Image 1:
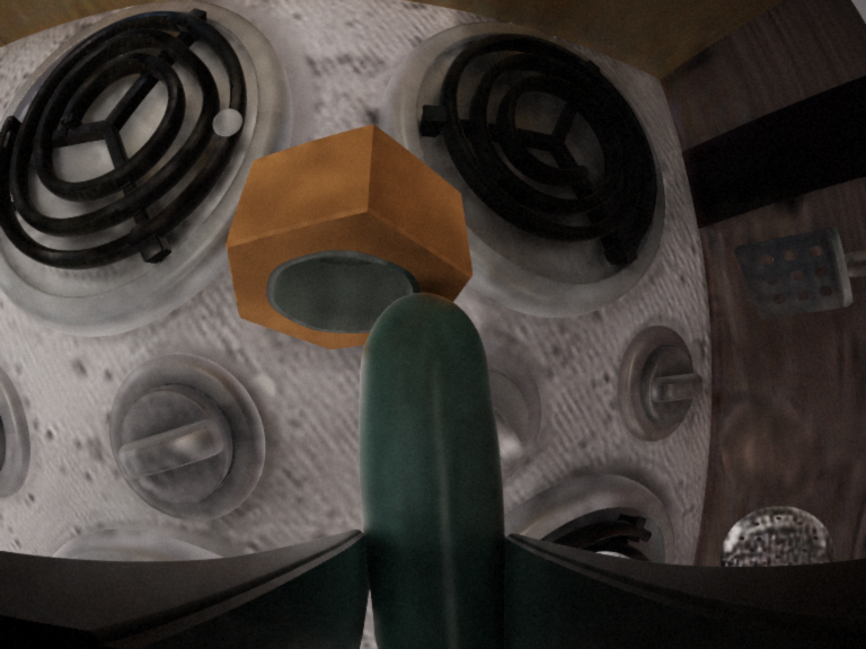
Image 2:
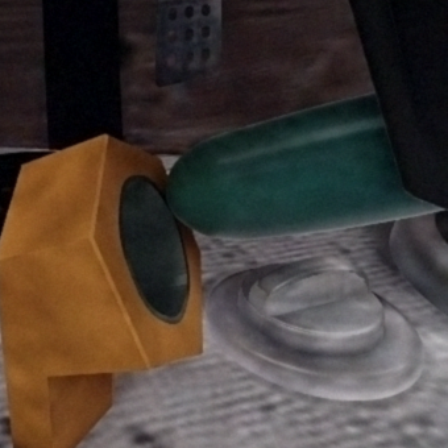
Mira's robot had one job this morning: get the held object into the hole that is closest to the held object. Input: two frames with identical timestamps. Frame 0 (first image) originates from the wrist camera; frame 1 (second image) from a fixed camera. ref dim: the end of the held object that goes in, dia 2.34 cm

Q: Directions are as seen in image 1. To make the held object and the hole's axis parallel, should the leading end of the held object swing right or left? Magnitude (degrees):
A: 1° right

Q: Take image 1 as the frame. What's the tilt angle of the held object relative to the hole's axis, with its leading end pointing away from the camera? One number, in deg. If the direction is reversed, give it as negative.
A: -3

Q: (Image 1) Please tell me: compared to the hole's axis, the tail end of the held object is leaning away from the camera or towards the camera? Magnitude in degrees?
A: 3° away

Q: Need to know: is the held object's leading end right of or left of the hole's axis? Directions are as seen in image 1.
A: right

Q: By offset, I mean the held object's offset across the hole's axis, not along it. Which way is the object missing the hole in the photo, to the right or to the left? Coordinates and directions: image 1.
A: It's missing it to the right.
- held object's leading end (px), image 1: [420, 298]
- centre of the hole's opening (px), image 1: [343, 299]
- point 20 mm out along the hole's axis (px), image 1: [339, 396]
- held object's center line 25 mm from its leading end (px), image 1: [428, 426]
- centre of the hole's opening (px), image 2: [156, 246]
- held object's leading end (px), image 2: [168, 198]
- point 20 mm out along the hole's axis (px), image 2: [256, 224]
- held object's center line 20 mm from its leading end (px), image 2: [260, 179]
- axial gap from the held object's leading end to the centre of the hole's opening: 0.7 mm
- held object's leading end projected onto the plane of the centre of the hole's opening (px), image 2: [165, 199]
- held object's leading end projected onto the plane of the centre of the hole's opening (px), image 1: [420, 295]

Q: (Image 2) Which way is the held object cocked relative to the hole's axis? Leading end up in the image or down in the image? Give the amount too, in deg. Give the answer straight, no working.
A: 3° up

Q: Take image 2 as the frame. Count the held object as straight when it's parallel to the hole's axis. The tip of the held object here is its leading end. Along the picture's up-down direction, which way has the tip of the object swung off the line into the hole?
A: Upward
